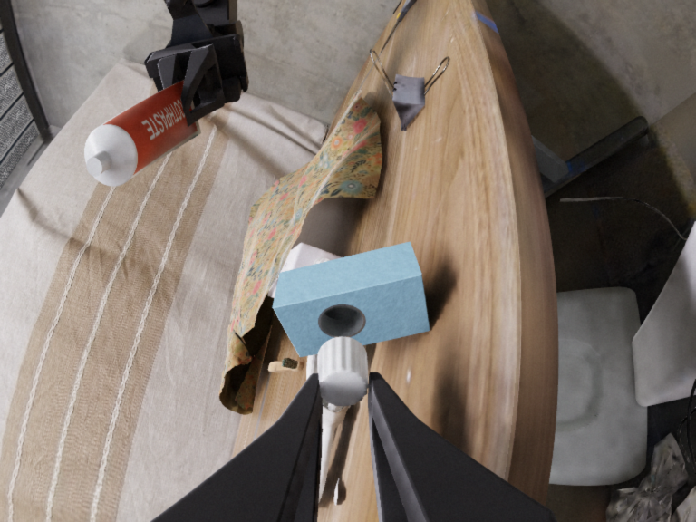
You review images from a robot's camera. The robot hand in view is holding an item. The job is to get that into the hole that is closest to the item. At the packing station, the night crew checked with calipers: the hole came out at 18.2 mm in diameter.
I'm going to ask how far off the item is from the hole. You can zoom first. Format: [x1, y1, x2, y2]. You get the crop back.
[180, 180, 440, 440]
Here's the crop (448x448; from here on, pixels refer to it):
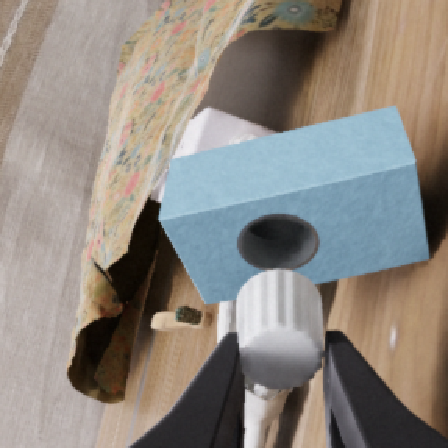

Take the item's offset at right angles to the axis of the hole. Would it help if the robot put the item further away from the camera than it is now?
Yes

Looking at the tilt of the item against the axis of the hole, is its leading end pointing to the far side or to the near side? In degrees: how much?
17° to the far side

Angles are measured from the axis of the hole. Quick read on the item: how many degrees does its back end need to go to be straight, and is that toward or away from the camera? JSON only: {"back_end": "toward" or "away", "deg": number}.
{"back_end": "away", "deg": 17}

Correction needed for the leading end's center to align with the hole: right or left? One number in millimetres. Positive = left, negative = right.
0

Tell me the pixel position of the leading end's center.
(279, 304)

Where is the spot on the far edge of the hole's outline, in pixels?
(279, 269)

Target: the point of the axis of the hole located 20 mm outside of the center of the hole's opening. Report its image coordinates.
(280, 307)

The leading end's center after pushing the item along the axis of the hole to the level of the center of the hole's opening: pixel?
(276, 214)

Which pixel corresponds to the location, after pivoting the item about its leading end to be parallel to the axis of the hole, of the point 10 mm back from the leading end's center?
(280, 345)
